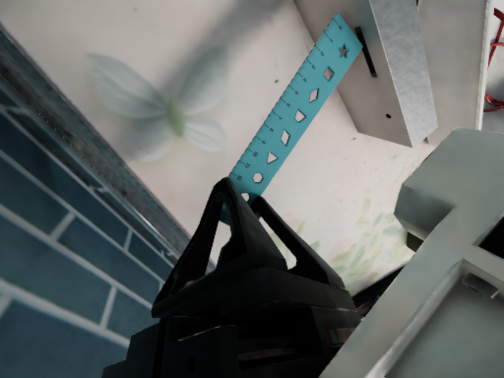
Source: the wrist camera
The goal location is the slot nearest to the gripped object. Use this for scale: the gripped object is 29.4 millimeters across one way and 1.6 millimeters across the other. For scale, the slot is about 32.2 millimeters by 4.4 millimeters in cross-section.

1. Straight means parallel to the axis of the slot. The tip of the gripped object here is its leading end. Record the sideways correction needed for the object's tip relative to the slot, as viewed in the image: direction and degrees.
Right, 11°

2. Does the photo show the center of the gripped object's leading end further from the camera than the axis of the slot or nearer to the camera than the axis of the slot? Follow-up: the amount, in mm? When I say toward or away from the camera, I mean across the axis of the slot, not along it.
6.9 mm nearer

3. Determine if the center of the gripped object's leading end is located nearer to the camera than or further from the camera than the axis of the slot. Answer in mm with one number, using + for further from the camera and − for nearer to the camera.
-6.9

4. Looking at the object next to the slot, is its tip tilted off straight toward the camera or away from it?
Its tip is tilted off away from the camera.

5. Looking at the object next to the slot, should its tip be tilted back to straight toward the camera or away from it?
Its tip should be tilted back toward the camera.

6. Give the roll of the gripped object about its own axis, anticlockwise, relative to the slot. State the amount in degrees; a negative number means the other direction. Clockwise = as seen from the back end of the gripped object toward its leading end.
+9

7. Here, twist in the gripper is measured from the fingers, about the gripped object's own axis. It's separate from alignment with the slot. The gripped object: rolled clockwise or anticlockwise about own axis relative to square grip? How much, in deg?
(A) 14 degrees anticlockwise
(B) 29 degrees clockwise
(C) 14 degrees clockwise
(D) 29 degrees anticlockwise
A

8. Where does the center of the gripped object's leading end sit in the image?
(350, 30)

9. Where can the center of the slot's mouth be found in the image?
(366, 54)

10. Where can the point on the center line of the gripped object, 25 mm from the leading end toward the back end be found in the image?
(328, 62)

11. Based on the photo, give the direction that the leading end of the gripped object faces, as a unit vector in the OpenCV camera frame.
[0.56, -0.83, -0.08]

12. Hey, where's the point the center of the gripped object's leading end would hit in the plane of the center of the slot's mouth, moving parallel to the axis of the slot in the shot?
(354, 26)
